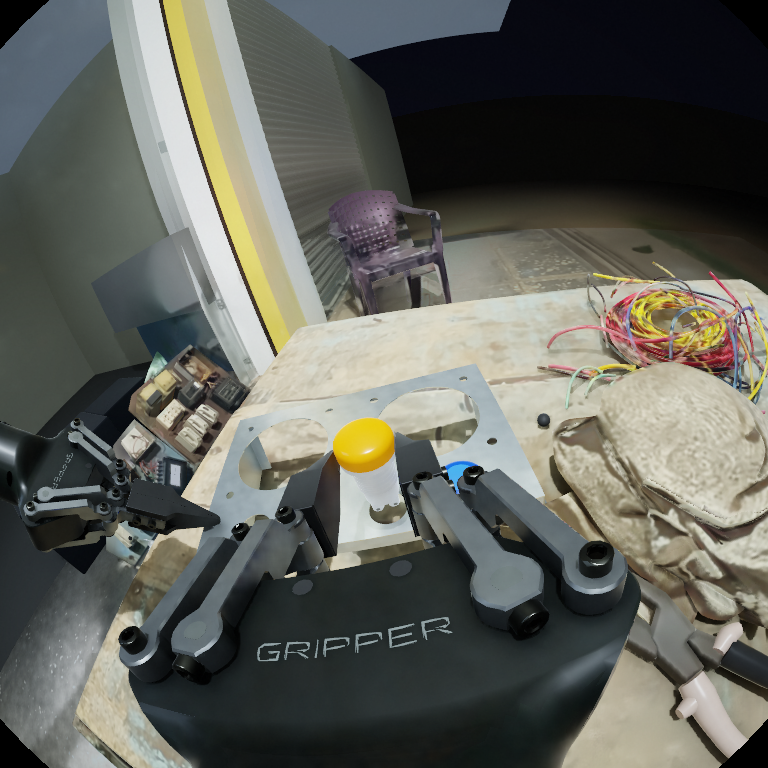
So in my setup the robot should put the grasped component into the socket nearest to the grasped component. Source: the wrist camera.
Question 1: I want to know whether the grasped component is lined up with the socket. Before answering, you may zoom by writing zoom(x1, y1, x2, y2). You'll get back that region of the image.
zoom(340, 430, 460, 550)
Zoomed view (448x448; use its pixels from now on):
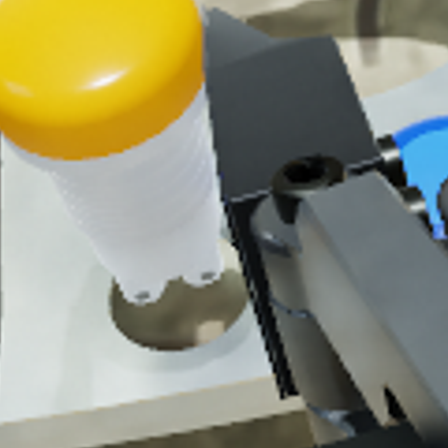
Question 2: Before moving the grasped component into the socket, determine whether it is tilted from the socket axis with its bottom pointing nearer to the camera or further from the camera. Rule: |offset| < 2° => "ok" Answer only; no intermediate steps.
ok
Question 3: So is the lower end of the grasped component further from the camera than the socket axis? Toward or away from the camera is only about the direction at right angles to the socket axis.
no
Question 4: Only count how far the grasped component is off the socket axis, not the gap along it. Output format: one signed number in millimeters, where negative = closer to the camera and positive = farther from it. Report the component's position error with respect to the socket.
-1.6
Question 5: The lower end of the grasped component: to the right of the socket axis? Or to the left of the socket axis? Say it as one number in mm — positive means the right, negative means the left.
0.1
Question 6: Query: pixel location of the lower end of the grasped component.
[170, 266]
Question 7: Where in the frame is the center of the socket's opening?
[179, 289]
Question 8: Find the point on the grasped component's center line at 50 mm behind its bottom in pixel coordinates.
[76, 16]
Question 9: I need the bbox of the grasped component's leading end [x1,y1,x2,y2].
[115, 221, 227, 312]
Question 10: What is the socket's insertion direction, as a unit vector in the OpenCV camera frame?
[0.23, 0.80, 0.55]
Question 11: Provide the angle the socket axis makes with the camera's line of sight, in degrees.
37°
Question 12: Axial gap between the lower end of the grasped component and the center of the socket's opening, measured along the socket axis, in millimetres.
8.1 mm
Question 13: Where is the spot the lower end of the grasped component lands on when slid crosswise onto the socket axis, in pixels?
[166, 258]
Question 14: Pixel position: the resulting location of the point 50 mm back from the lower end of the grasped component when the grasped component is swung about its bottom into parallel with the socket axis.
[70, 13]
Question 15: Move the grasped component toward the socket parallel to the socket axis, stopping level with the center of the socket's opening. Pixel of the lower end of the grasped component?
[183, 297]
